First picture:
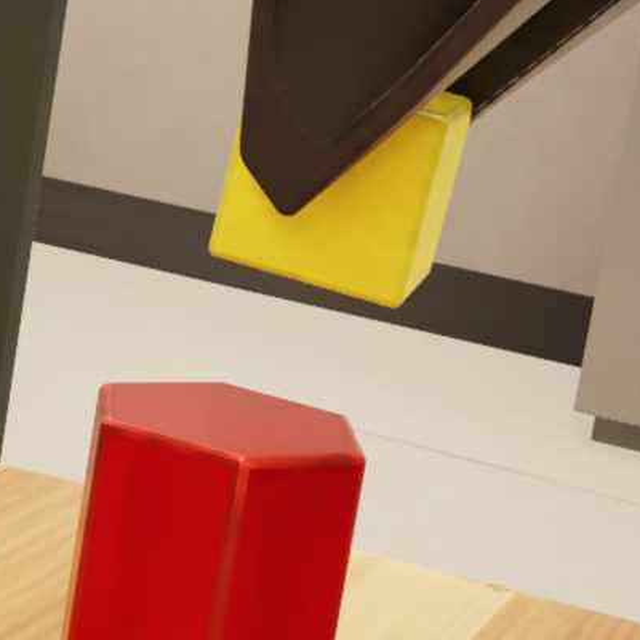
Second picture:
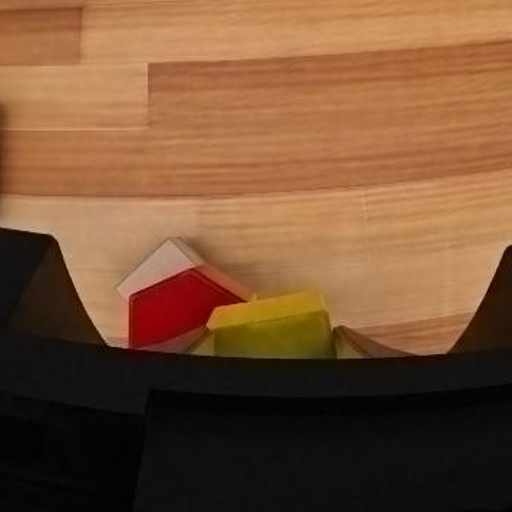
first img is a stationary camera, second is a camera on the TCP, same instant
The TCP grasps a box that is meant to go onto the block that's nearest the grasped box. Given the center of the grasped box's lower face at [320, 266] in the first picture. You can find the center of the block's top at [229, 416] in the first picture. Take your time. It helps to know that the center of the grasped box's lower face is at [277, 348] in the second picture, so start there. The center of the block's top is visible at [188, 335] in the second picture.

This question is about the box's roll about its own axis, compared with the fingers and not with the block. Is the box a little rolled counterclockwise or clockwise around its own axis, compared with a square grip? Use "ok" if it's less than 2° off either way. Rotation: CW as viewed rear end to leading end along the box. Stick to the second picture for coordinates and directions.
counterclockwise
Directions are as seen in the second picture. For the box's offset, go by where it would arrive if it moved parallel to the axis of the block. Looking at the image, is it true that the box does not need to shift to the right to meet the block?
Yes
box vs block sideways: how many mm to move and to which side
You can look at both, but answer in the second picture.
26 mm, left
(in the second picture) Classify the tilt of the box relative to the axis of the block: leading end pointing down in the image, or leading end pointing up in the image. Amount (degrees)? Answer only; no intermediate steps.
5° up
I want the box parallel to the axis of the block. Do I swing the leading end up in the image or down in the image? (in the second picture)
down
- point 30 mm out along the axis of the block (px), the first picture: [263, 211]
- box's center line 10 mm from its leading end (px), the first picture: [336, 203]
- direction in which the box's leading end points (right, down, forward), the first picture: [-0.24, 0.95, 0.21]
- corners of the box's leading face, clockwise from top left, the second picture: [213, 306], [319, 288], [340, 387], [235, 405]
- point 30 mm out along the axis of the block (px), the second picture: [172, 352]
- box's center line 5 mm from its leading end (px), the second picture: [277, 353]
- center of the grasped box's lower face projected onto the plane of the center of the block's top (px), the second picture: [277, 337]
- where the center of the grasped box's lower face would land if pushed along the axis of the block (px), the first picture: [300, 387]
